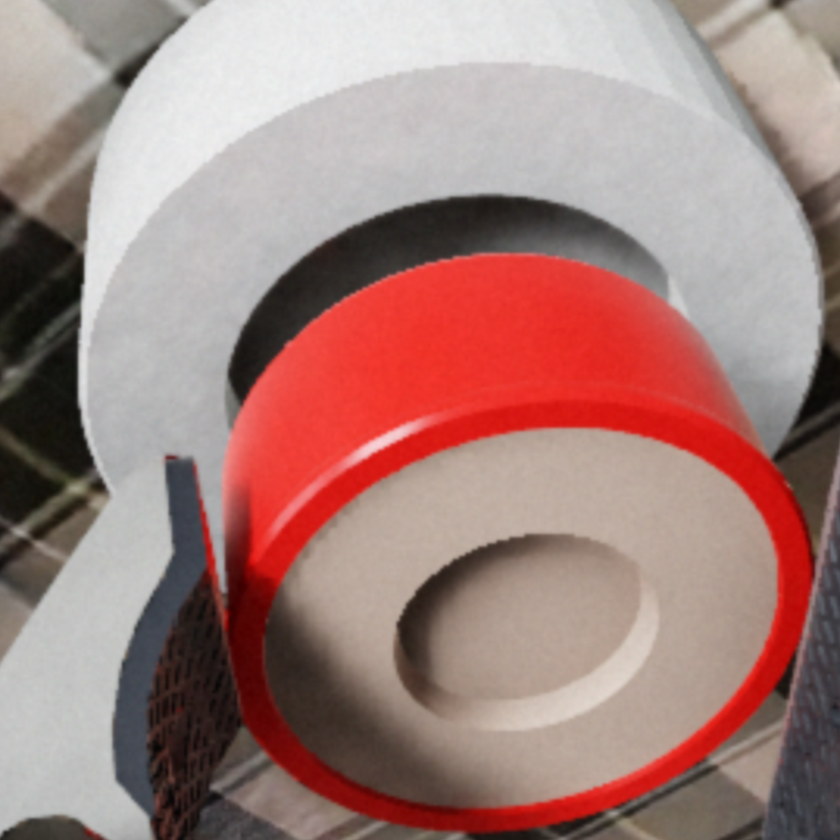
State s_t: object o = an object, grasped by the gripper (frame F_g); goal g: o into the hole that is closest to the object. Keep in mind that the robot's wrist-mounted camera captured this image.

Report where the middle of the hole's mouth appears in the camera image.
(462, 391)
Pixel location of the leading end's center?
(483, 474)
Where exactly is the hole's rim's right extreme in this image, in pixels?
(692, 339)
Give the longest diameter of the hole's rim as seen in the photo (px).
473 px
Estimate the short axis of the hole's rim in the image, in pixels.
348 px
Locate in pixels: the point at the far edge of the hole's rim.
(498, 544)
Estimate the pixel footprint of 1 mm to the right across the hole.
9.0
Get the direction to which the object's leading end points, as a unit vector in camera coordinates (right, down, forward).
[-0.19, -0.61, 0.77]
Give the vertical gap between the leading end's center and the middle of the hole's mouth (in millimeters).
19 mm
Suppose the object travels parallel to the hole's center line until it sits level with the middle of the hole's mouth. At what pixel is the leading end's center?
(455, 352)
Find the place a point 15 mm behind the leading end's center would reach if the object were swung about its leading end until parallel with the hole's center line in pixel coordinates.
(509, 587)
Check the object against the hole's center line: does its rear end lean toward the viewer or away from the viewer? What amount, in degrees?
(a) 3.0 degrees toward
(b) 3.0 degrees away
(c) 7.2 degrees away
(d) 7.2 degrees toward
d
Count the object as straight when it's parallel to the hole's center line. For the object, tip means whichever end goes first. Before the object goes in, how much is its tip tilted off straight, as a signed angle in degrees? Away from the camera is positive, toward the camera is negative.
+7.2°
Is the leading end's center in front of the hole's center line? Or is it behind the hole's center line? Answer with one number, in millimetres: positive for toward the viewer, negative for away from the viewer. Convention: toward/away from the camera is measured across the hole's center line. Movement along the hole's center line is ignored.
6
